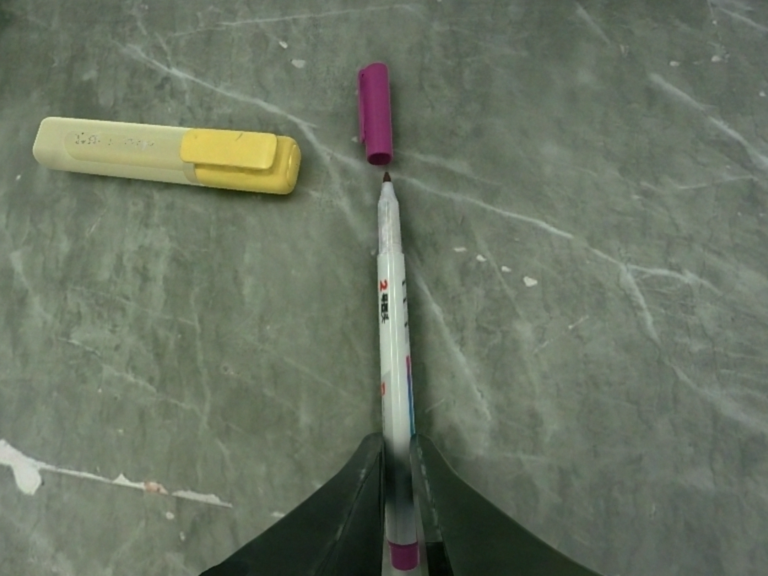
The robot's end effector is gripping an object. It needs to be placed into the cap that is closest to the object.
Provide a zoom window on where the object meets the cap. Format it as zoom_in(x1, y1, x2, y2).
zoom_in(320, 150, 440, 270)
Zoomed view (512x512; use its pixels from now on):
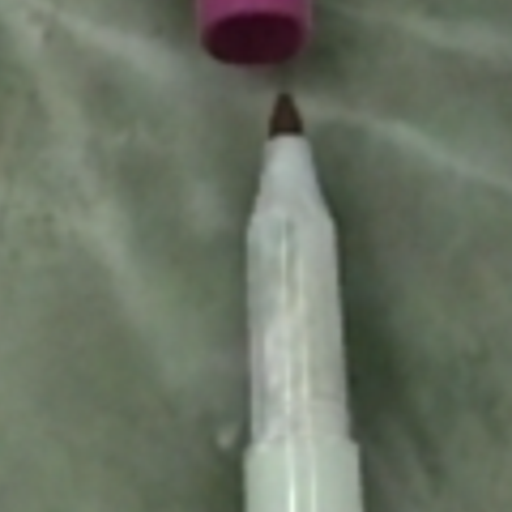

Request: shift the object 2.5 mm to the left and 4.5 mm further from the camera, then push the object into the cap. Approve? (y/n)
No. Tilt the object's tail end 4° further from the camera, pivoting on its leading end. Then make that move, and guide it straight in.

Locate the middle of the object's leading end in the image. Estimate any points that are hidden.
[284, 93]

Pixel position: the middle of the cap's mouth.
[255, 39]

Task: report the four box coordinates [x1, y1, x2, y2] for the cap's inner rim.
[207, 13, 302, 64]

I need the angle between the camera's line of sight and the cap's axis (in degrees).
60

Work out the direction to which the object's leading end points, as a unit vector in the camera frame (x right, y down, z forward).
[-0.04, -0.98, 0.22]

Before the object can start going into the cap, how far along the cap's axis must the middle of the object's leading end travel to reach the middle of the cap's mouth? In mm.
8.2 mm

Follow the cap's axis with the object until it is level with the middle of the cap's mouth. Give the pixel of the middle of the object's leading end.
[279, 12]
